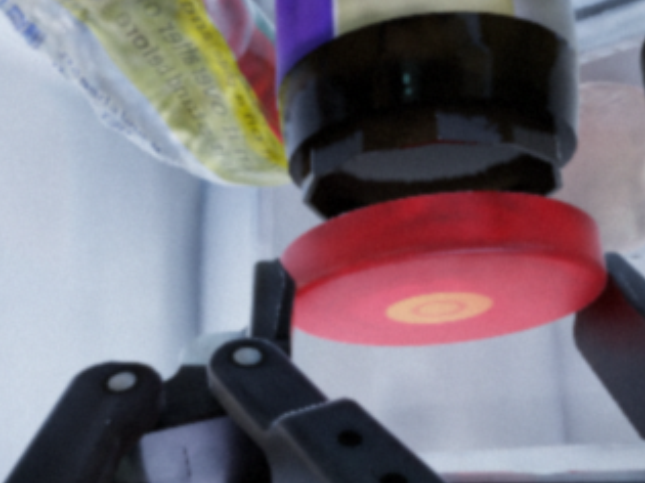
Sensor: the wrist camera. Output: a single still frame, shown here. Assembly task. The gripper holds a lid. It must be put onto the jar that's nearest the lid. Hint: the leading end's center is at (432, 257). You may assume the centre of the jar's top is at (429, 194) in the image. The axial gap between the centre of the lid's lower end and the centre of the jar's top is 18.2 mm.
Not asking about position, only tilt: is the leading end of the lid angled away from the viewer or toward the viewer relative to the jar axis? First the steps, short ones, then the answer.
Leading end at (432, 257)
10 mm back along its center line: (438, 304)
If it were straight, that would be at (436, 305)
The difference has a component of 0.7 px toward the viewer
At about 1.11 px/mm, that's 0.7 / 1.11 = 0.6 mm
Its tail end leans asin(0.6 / 10) = 3° that way, so its leading end points away from the viewer
Answer: away
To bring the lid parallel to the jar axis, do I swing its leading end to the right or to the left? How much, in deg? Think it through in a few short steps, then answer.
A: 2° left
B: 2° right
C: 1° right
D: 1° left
Leading end at (432, 257)
10 mm back along its center line: (438, 304)
If it were straight, that would be at (436, 305)
The difference has a component of 2.1 px to the right
At about 5.06 px/mm, that's 2.1 / 5.06 = 0.4 mm
Its tail end leans asin(0.4 / 10) = 2° that way, so its leading end points to the left
Answer: B
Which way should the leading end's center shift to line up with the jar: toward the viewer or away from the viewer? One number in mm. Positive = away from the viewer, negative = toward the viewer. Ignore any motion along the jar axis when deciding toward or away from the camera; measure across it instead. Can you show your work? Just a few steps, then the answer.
Leading end at (432, 257), jar at (429, 194)
Gap along the axis ≈ 18.2 mm
Pushed straight on, it lands at (427, 176)
Its miss has a component of 18.6 px toward the viewer
Scale that way ≈ 1.67 px/mm
Offset = 18.6 / 1.67 = 11.1 mm
Answer: 11.1
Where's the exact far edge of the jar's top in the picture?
(432, 233)
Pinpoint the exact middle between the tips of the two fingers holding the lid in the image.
(425, 291)
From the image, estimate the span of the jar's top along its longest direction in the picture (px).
259
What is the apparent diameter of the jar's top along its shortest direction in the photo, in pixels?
91
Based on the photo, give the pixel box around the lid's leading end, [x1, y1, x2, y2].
[278, 190, 599, 304]
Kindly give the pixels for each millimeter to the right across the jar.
4.5
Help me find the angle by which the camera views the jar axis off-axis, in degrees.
69
